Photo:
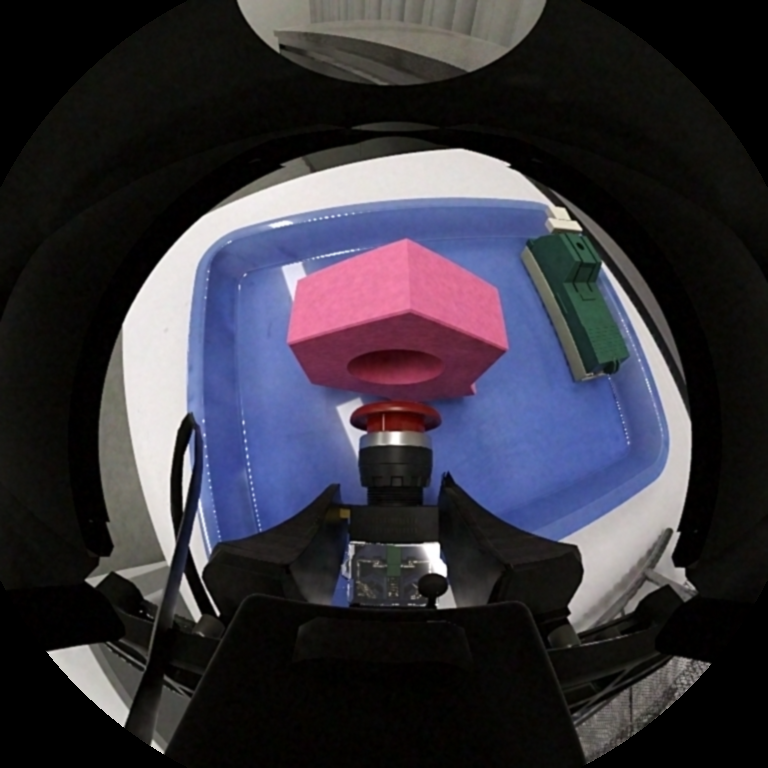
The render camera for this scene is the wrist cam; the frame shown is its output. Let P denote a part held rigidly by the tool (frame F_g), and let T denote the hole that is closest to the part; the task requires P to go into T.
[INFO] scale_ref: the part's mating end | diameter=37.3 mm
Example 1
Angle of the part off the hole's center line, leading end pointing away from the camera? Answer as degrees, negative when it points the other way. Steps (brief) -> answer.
If it were straight, the part would be seen about 77° from end-on
It's seen about 72° from end-on
Its back end leans 77 - 72 = 5° towards the camera, so its leading end points away from the camera
Answer: +5

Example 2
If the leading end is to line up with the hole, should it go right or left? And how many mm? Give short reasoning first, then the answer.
Leading end at (395, 409), hole at (395, 369)
Gap along the axis ≈ 15.8 mm
Pushed straight in, it lands at (395, 373)
Its miss has a component of 0.5 px left
Scale that way ≈ 2.4 px/mm
Offset = 0.5 / 2.4 = 0.2 mm
Answer: right, 0.2 mm

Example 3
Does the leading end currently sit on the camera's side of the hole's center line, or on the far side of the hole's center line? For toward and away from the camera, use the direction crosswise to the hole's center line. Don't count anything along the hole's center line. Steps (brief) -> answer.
Leading end at (395, 409), hole at (395, 369)
Gap along the axis ≈ 15.8 mm
Pushed straight in, it lands at (395, 373)
Its miss has a component of 4.1 px away from the camera
Scale that way ≈ 0.82 px/mm
Offset = 4.1 / 0.82 = 5.0 mm
Answer: far side
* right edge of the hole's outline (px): (444, 369)
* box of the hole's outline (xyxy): [347, 349, 444, 384]
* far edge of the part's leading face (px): (395, 420)
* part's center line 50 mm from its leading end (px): (394, 534)
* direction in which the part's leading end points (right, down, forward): [0.02, -0.92, 0.39]
